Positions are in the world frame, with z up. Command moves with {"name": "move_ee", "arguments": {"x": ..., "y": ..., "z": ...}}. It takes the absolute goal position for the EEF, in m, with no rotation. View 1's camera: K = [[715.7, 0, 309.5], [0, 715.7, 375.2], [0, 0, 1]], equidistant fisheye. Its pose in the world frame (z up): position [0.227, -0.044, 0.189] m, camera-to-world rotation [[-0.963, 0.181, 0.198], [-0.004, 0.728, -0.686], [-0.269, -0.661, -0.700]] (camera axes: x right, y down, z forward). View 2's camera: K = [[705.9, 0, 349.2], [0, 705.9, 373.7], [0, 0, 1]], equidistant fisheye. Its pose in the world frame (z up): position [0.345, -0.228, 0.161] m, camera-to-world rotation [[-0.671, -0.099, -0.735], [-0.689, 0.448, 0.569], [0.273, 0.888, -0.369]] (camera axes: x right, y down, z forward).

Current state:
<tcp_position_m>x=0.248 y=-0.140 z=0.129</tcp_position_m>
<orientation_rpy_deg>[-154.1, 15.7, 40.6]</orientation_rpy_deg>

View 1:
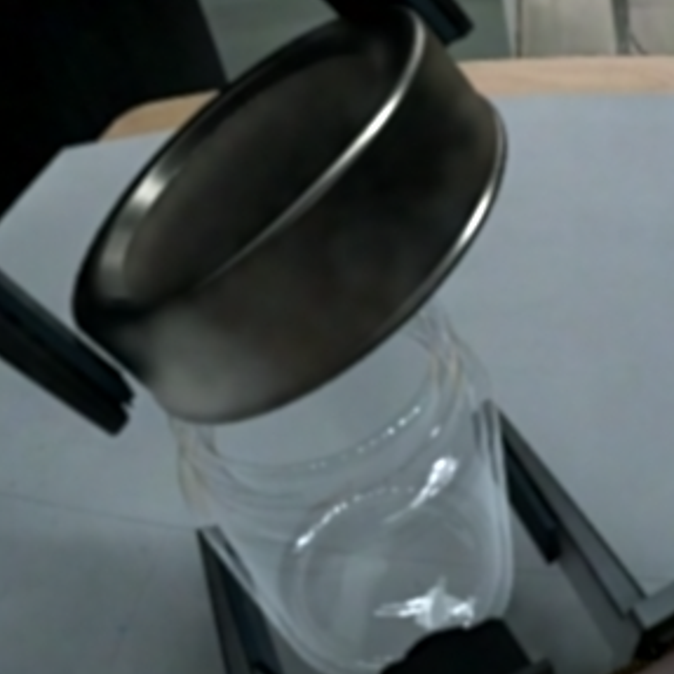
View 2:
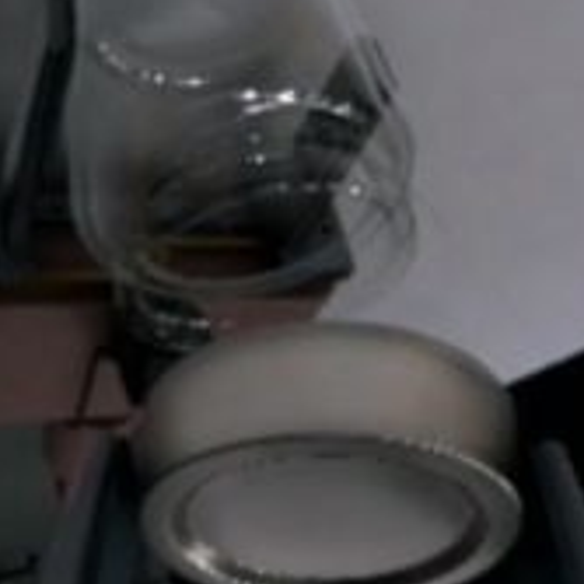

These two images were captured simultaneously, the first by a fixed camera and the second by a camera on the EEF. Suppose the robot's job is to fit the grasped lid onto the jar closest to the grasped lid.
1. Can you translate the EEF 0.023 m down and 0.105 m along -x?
{"name": "move_ee", "arguments": {"x": 0.143, "y": -0.140, "z": 0.106}}

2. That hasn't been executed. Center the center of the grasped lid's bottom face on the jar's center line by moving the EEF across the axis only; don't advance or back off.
{"name": "move_ee", "arguments": {"x": 0.259, "y": -0.146, "z": 0.129}}
